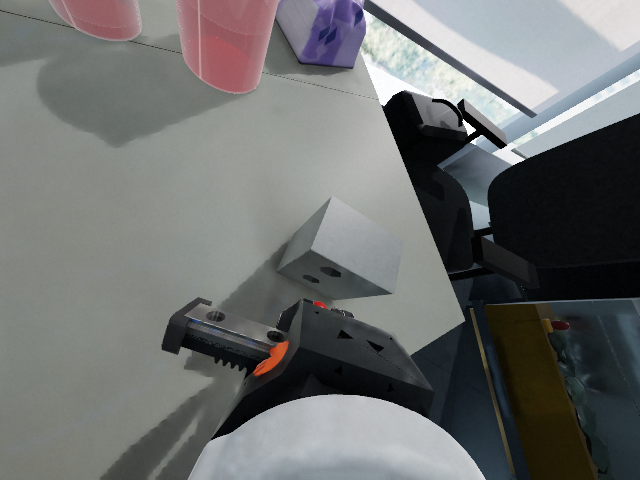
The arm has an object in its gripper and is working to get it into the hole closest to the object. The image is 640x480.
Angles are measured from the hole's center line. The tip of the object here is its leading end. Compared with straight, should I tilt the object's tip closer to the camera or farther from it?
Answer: Closer to the camera.
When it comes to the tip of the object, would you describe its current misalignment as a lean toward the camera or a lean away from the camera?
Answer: Away
